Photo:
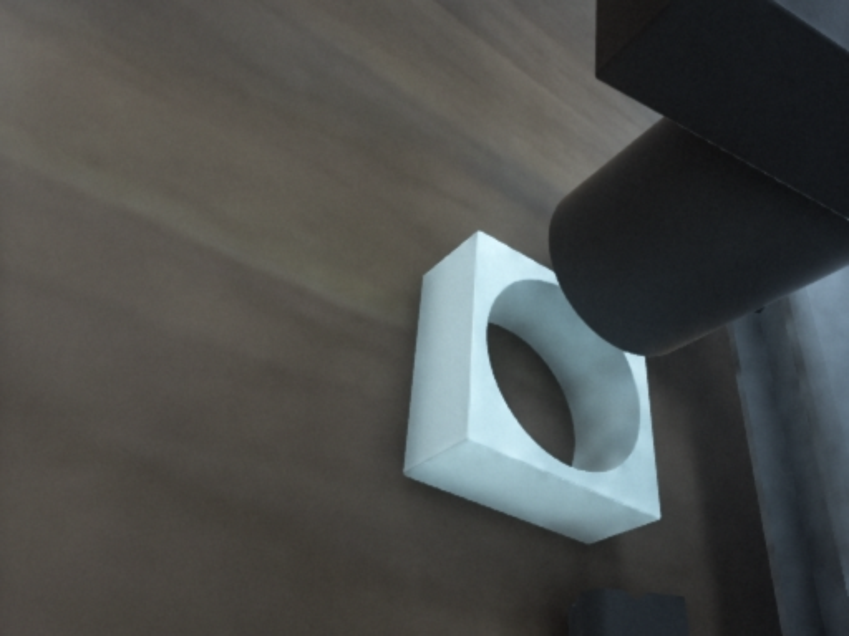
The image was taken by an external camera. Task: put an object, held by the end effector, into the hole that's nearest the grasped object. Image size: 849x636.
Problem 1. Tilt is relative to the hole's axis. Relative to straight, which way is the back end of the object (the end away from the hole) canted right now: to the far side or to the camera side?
Camera side
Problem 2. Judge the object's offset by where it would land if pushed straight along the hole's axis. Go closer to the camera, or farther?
Closer.
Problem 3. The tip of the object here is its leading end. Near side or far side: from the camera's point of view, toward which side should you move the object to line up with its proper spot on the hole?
Near side
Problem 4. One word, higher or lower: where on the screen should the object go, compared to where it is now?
lower
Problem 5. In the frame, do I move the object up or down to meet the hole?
down
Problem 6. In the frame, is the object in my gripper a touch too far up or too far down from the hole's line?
up
